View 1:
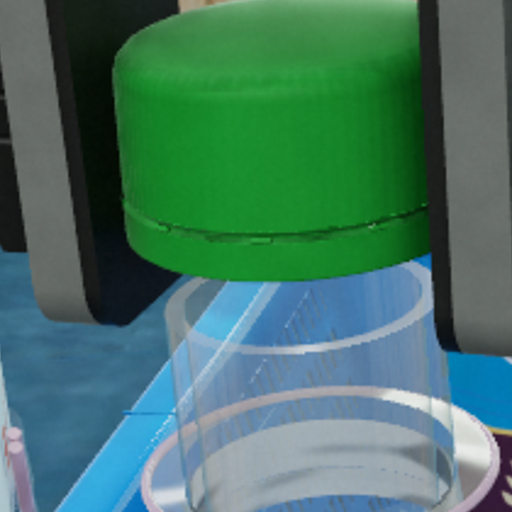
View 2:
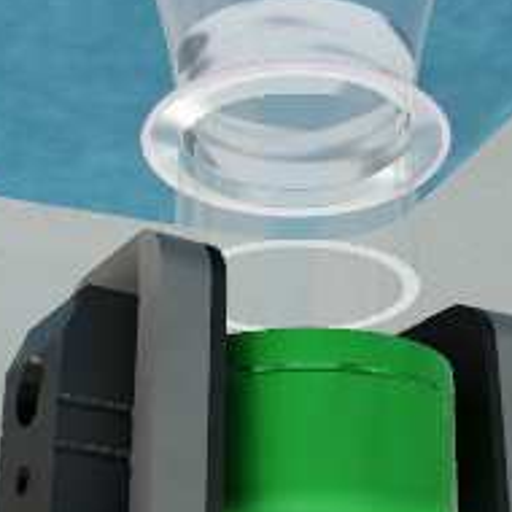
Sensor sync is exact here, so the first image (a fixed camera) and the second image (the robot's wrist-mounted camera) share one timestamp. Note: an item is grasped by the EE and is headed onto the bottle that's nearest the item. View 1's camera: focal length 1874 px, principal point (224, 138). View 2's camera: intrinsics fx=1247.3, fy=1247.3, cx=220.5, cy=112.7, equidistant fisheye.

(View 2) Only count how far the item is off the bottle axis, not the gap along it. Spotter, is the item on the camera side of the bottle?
No
